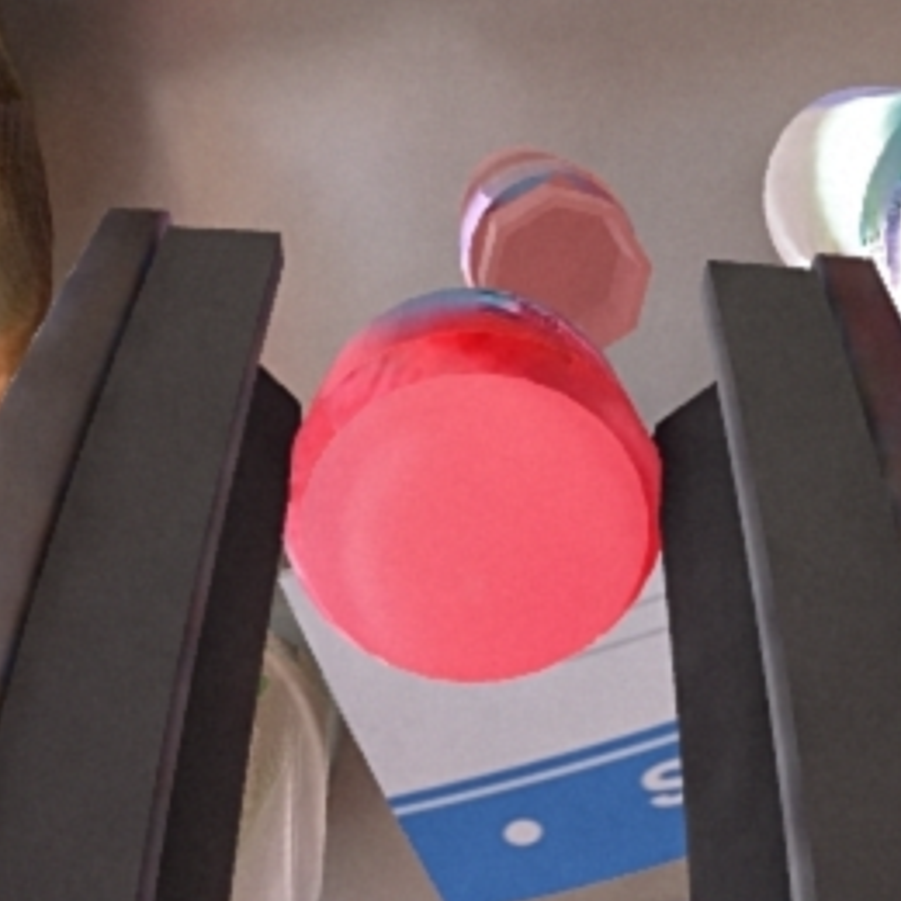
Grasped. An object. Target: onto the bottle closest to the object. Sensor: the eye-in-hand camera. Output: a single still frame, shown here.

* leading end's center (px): (471, 443)
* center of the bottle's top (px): (567, 280)
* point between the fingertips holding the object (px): (485, 354)
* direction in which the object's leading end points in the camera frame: [-0.02, -0.24, 0.97]
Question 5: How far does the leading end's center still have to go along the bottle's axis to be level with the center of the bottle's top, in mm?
Unclear when looking along the axis: about 38 to 52 mm. A look from the side would help.
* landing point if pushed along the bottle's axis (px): (466, 326)
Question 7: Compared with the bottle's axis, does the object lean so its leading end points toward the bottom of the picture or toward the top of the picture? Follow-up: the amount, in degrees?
0 degrees
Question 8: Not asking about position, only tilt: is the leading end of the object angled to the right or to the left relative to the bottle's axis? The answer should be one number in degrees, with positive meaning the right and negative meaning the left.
0
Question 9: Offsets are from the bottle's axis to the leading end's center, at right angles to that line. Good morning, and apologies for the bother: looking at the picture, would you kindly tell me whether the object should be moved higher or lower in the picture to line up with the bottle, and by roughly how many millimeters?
Higher, by 6.3 mm
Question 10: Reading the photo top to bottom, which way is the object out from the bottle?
Toward the bottom
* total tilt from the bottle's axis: 0 degrees
